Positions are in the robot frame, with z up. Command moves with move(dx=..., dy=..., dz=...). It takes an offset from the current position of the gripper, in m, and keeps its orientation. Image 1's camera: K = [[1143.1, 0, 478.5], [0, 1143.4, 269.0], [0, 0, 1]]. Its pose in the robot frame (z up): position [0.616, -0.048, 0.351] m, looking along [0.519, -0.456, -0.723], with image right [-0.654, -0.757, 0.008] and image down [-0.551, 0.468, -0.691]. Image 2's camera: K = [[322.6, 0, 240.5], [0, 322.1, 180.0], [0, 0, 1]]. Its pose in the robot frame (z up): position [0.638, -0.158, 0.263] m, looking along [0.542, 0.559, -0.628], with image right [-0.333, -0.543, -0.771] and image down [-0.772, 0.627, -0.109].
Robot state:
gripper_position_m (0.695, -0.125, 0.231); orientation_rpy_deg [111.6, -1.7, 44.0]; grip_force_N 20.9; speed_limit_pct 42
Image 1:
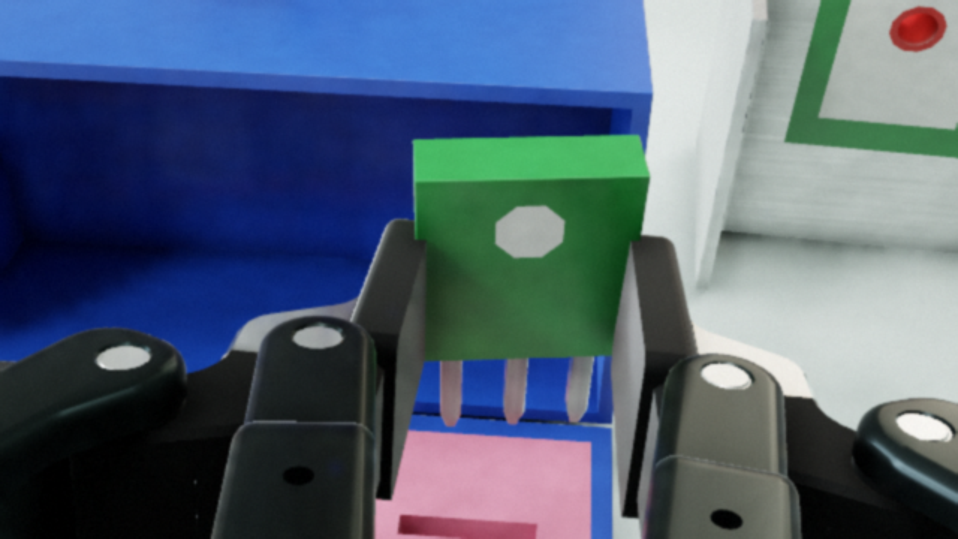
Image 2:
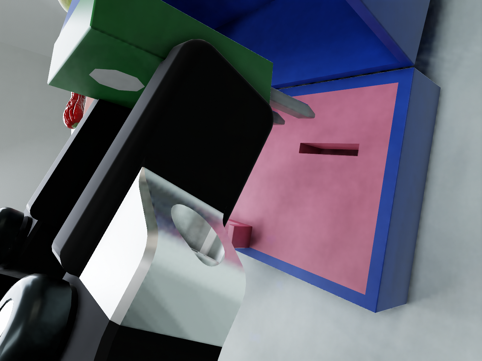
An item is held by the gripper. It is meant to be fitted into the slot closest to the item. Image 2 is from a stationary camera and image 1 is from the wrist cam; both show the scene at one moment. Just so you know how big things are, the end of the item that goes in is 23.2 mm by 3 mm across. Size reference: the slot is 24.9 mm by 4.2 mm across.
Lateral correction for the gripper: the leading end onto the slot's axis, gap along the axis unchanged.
move(dx=0.003, dy=0.007, dz=0.000)
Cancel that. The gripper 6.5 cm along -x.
move(dx=-0.065, dy=0.000, dz=0.000)
